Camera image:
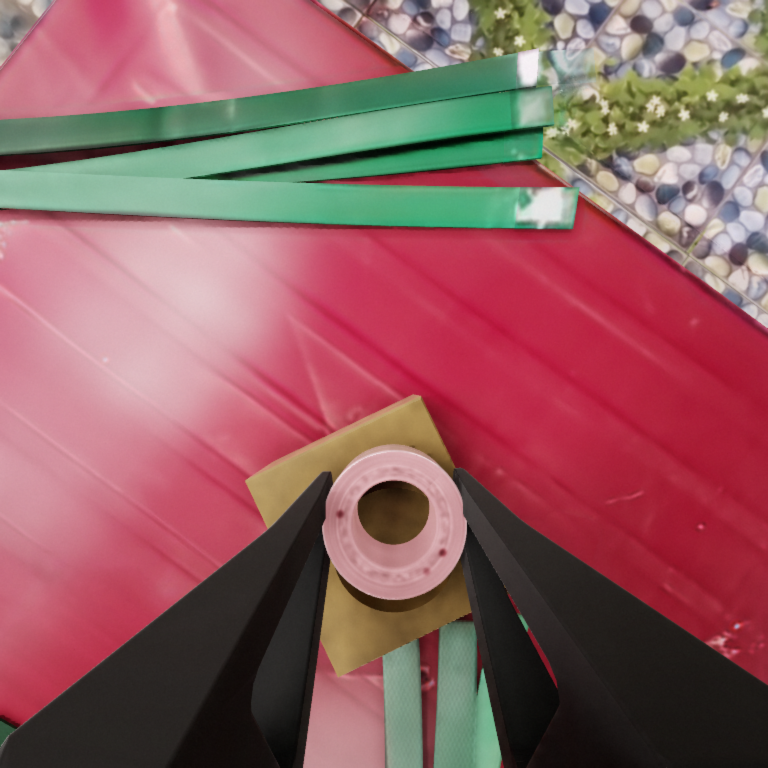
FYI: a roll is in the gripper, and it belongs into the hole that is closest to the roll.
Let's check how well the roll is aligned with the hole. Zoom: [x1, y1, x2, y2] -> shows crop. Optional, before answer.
[200, 340, 570, 710]
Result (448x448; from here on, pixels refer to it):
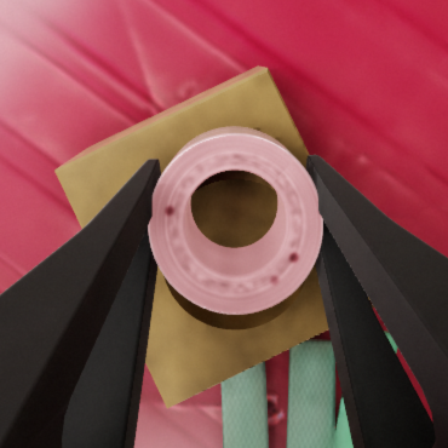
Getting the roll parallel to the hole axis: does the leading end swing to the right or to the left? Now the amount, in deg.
Left, 1°
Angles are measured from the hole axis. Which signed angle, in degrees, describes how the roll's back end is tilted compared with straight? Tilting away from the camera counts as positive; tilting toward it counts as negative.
-4°
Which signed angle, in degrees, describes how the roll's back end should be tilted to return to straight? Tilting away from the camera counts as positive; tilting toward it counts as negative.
+4°
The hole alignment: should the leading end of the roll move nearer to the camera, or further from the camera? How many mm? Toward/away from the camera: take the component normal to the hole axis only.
Further, 15.8 mm
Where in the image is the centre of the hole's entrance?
[235, 254]
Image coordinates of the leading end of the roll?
[234, 202]
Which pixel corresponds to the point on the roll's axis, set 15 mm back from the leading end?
[235, 220]
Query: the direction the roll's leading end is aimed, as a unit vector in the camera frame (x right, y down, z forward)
[0.01, 0.08, 1.00]
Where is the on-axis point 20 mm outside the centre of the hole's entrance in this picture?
[238, 297]
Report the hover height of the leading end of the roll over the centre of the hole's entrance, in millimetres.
2.9 mm
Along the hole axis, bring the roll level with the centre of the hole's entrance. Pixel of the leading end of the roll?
[233, 198]
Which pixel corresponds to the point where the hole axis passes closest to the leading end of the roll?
[235, 259]
